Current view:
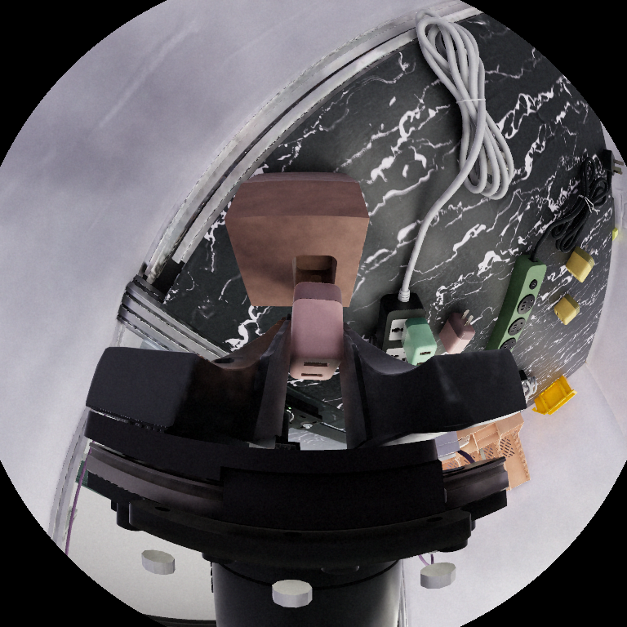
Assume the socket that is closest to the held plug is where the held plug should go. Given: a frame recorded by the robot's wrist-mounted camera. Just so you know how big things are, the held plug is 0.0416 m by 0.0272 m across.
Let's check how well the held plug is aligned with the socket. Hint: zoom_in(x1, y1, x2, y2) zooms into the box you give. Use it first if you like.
zoom_in(230, 240, 410, 420)
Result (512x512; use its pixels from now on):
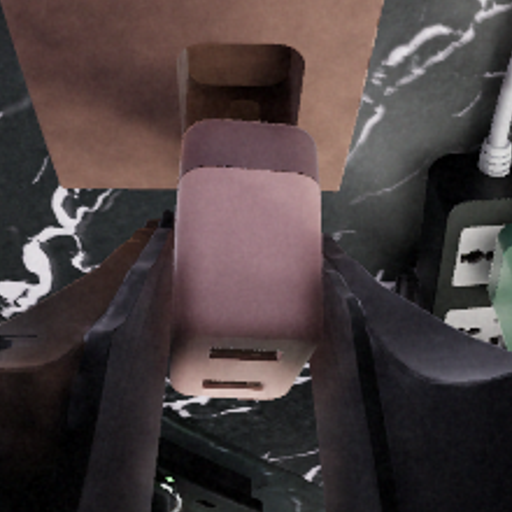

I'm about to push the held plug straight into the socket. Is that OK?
No. Turn the held plug 6.0° counterclockwise, as seen from its back end. Then slide it straight in.

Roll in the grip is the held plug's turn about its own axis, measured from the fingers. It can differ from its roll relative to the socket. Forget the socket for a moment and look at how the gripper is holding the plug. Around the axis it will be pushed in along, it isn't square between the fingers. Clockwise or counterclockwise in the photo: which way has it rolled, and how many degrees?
clockwise, 8.0 degrees

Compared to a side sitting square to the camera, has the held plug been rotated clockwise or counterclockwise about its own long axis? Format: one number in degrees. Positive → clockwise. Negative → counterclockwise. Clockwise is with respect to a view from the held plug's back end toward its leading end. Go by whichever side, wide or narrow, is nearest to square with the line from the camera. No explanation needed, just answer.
+6.8
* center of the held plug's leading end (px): [241, 119]
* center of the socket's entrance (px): [239, 108]
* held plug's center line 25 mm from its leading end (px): [240, 209]
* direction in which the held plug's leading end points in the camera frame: [0.01, -0.84, 0.54]
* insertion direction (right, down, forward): [0.00, -0.85, 0.53]
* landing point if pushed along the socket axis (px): [241, 108]
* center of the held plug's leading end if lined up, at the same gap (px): [239, 118]
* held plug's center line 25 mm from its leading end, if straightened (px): [241, 210]
